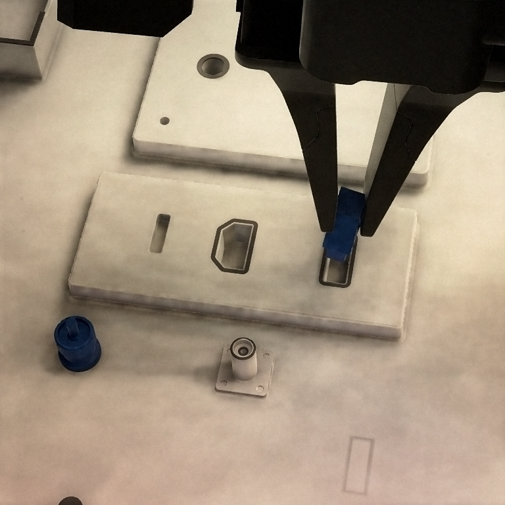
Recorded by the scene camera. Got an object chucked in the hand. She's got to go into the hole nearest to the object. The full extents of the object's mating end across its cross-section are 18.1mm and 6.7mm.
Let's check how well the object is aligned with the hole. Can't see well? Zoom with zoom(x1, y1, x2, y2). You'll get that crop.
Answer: zoom(240, 120, 410, 290)
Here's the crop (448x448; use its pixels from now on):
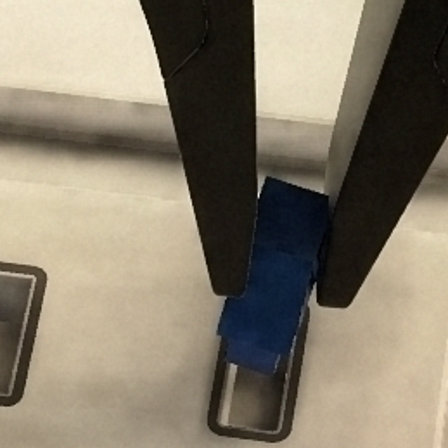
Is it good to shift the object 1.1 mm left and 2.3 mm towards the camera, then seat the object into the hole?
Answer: Not yet. Swing the object's tail end 5° left and 7° away from the camera, pivoting on its leading end. Roll it 9° counterclockwise, as seen from its tail end. Then make that move, and guide it straight in.
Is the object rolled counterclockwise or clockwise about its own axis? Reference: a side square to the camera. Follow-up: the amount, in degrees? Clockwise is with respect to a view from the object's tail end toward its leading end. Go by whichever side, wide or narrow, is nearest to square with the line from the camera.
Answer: 6° clockwise
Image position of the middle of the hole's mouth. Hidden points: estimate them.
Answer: (259, 365)
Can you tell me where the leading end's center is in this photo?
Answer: (269, 310)
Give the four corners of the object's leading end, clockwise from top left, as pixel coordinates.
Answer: (265, 244), (313, 259), (273, 377), (223, 360)
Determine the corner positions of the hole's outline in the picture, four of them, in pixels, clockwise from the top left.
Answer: (241, 301), (297, 308), (277, 431), (219, 423)
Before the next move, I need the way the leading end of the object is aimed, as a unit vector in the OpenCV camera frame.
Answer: [-0.04, 0.43, 0.90]
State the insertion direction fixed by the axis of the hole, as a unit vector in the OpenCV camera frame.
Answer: [0.04, 0.55, 0.84]
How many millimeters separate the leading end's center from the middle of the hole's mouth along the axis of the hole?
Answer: 9.9 mm
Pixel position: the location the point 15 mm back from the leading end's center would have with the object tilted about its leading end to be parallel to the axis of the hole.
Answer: (271, 244)
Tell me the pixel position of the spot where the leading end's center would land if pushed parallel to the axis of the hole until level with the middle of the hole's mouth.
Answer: (267, 351)
